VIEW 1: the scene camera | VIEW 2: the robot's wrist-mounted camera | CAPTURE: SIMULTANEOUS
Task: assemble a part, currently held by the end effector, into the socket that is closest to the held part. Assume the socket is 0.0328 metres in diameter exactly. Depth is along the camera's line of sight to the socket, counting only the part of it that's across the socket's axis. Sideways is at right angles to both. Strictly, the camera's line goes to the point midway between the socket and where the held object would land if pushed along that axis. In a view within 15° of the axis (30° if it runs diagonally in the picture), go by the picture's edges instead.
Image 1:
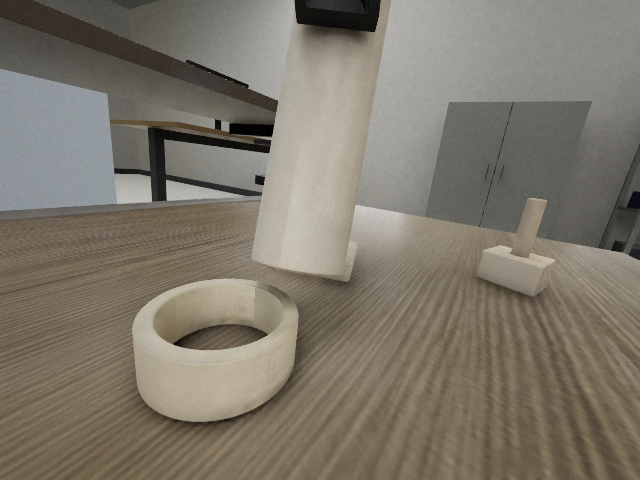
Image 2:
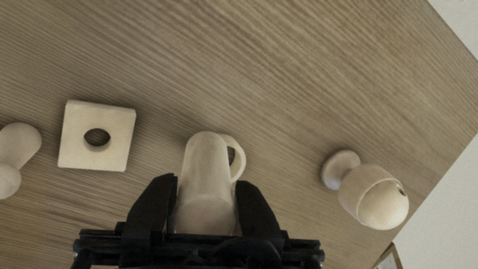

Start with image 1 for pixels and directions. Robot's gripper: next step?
Swing the part's tail end 6 deg left and 14 deg to the near side, pivoting on its leading end. Shift the part 20.6 mm left and 11.5 mm to the near side. Then guide it straight in.

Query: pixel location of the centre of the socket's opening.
[223, 309]

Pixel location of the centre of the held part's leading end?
[297, 267]

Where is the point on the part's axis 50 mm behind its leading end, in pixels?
[324, 112]

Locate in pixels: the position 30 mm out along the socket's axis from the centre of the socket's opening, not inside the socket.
[225, 199]

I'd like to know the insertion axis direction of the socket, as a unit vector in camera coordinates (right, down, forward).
[-0.11, 0.96, 0.27]

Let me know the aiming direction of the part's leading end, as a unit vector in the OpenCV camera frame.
[-0.17, 0.99, 0.01]

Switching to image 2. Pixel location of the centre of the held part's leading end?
[206, 150]

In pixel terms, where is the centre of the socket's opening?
[221, 165]

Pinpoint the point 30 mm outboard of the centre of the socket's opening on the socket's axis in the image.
[233, 185]

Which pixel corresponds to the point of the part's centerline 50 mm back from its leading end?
[205, 182]

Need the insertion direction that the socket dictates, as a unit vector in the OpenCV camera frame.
[-0.33, -0.39, 0.86]

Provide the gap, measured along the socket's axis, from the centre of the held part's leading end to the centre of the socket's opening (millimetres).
8.5 mm

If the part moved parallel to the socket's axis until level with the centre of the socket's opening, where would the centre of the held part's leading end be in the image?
[203, 145]

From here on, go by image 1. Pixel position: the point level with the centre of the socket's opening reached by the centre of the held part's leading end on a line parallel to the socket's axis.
[295, 291]
